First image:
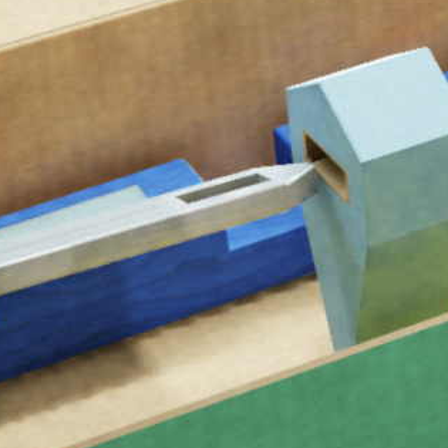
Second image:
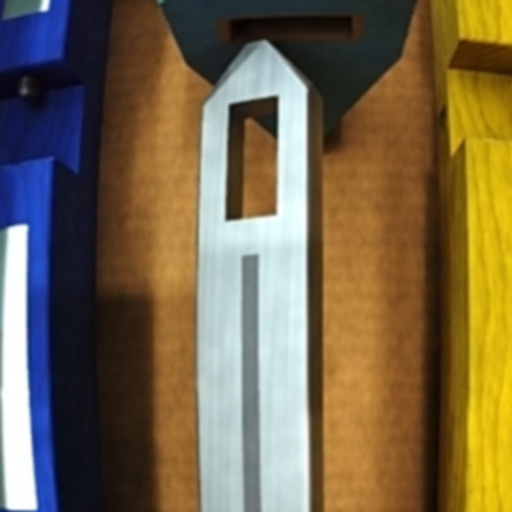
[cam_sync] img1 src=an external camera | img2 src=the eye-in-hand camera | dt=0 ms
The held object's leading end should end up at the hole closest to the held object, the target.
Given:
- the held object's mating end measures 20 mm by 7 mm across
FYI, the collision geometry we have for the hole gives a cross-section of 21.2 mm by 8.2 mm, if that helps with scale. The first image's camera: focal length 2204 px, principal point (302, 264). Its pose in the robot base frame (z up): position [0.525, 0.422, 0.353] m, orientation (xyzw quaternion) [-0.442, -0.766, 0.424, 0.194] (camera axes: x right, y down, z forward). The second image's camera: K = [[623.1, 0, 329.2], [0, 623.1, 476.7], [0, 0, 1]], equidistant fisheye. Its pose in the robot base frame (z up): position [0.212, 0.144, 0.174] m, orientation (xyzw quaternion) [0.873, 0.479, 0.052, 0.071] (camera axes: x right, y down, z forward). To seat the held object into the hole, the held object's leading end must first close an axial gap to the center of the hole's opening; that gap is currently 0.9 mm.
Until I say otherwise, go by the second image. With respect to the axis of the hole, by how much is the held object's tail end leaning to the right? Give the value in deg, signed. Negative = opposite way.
-1
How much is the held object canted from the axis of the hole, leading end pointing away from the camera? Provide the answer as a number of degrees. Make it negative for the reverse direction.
+2
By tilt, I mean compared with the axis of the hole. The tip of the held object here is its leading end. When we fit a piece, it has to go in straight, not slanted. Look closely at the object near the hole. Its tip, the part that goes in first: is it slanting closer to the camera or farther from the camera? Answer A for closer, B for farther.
B
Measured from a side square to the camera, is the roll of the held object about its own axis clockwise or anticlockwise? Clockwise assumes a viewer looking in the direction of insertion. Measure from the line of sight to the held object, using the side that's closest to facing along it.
anticlockwise
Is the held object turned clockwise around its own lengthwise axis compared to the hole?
no
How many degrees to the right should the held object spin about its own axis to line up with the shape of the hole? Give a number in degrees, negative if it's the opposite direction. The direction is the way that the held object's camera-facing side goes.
+17
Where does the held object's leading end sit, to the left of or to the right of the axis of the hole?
left
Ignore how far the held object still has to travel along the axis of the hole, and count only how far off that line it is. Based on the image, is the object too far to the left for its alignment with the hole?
Yes
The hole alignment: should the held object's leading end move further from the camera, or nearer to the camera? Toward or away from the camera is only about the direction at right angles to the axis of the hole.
nearer
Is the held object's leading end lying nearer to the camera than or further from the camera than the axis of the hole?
further
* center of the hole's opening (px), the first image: (325, 166)
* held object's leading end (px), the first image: (314, 176)
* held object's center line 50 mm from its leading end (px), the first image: (120, 232)
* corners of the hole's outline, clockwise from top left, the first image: (304, 132), (344, 172), (347, 201), (307, 161)
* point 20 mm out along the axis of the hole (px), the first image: (249, 191)
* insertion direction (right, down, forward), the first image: [0.90, -0.31, 0.32]
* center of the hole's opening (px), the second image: (290, 28)
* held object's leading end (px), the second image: (263, 47)
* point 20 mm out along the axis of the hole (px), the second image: (289, 130)
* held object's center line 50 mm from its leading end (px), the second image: (258, 319)
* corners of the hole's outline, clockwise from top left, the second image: (224, 20), (354, 16), (352, 39), (230, 42)
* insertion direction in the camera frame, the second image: [-0.01, -0.98, -0.17]
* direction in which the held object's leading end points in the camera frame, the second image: [0.00, -0.99, -0.14]
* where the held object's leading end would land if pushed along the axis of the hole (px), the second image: (263, 43)
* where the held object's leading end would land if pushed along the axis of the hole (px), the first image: (318, 175)
